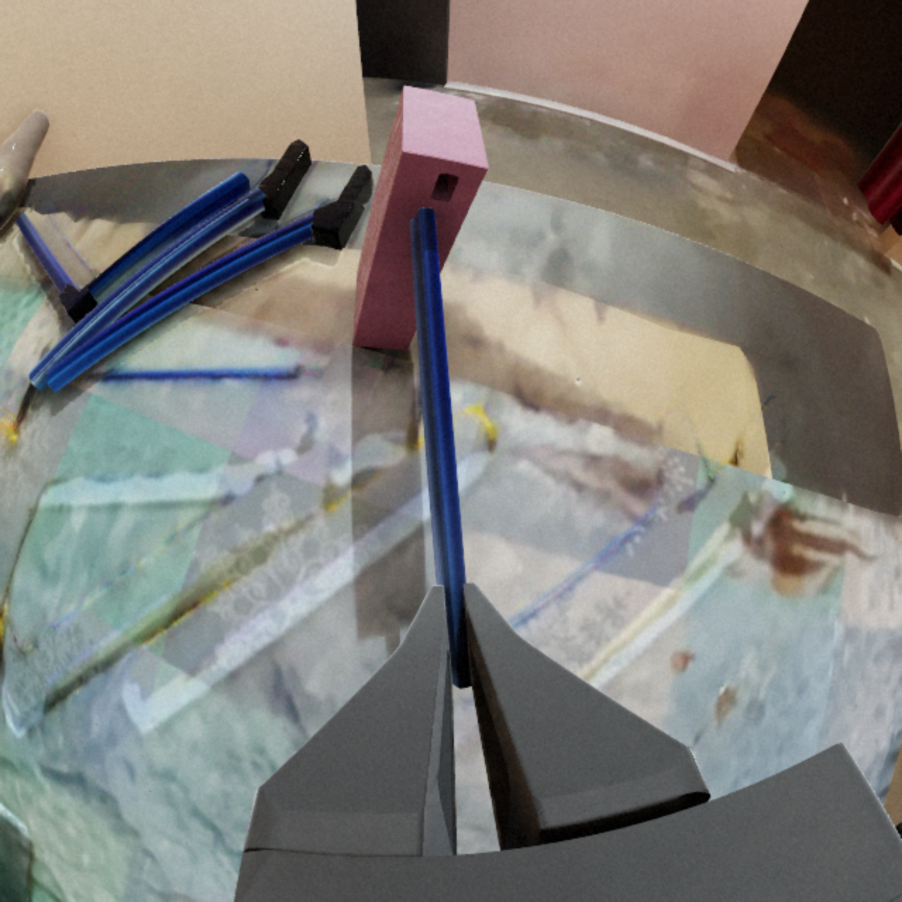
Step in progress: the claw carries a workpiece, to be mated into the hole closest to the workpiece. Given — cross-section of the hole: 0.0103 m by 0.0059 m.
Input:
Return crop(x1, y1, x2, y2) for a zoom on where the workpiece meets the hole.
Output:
crop(350, 130, 520, 300)
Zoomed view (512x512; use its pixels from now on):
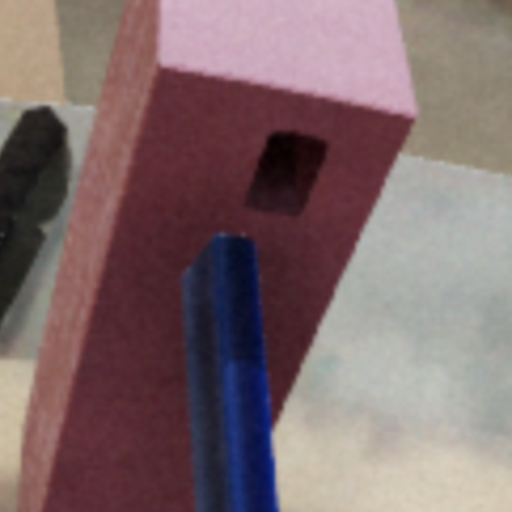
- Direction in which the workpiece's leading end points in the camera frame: [-0.08, -0.99, 0.10]
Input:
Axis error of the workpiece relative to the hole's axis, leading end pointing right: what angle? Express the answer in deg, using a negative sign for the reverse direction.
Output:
-1
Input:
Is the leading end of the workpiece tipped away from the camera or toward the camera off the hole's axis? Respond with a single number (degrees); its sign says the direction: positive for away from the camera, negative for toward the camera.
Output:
-14
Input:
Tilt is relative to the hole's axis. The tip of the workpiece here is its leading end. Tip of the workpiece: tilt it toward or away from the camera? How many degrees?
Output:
Away, 14°
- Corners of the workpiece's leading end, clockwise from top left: (215, 229), (259, 238), (220, 286), (178, 278)
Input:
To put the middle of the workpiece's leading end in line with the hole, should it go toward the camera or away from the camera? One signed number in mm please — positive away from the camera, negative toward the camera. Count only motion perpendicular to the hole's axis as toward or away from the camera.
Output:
-7
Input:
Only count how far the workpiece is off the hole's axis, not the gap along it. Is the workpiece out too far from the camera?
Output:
Yes
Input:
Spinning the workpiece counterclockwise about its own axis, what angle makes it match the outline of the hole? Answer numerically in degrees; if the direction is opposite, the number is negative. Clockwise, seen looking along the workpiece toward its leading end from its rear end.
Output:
9
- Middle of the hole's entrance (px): (286, 174)
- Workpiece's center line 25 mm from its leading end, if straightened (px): (225, 448)
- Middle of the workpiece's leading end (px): (218, 258)
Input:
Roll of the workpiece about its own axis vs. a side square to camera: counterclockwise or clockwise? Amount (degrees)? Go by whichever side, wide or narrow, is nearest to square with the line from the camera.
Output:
Clockwise, 26°
